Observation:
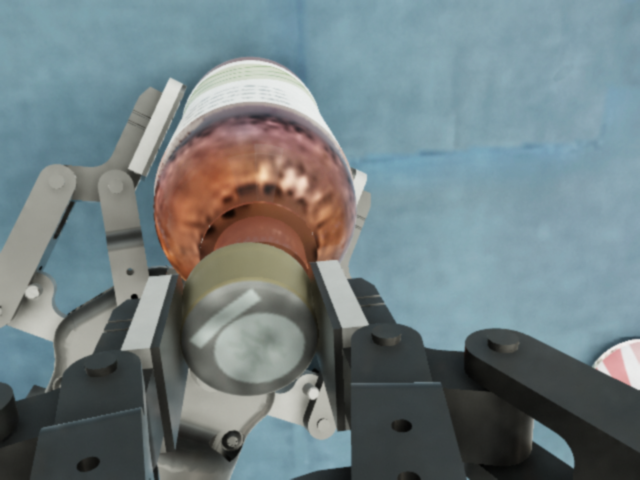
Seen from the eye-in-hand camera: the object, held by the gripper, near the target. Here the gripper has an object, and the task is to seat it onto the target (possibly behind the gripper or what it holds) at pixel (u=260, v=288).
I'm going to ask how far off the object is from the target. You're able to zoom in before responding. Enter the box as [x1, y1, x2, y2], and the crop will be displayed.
[150, 180, 370, 400]
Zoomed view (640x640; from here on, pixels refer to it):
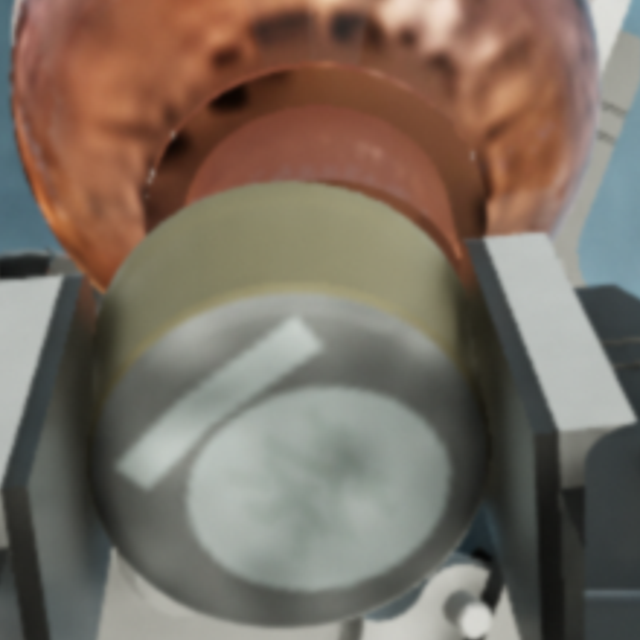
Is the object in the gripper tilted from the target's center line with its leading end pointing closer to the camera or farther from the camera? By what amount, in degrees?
1 deg farther
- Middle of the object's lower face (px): (286, 352)
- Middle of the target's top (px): (322, 314)
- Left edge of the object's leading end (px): (93, 361)
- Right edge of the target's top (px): (470, 309)
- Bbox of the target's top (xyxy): [172, 179, 470, 440]
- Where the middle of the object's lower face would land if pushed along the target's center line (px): (286, 318)
